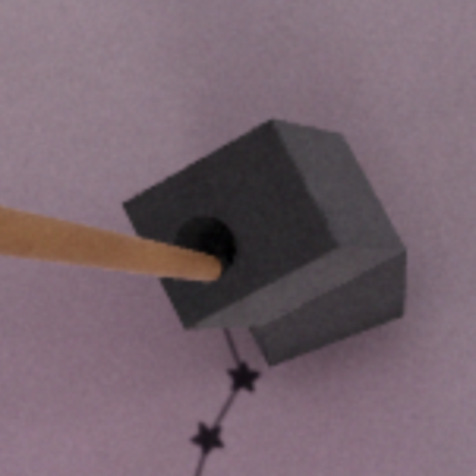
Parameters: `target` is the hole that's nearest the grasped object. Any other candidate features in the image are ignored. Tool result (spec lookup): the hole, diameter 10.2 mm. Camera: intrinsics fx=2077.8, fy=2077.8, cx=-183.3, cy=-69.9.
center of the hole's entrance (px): [204, 248]
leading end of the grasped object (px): [211, 268]
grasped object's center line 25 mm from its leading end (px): [151, 257]
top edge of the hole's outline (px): [204, 215]
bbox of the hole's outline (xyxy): [174, 215, 235, 280]
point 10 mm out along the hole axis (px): [183, 247]
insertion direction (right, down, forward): [0.49, 0.15, 0.86]
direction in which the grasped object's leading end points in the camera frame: [0.51, 0.20, 0.84]
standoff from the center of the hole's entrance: 13 mm
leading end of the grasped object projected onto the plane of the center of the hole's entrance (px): [238, 269]
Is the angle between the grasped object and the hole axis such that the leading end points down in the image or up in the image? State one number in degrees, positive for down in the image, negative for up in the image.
3
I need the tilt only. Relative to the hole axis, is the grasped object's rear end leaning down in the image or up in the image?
up
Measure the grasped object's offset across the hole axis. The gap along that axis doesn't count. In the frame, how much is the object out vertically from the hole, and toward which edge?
3 mm, toward the bottom edge
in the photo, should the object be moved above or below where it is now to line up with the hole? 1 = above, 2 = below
1
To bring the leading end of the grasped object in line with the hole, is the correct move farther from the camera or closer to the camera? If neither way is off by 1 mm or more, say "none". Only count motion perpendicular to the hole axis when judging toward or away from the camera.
farther
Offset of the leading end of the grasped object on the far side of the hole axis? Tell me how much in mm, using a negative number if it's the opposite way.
-6
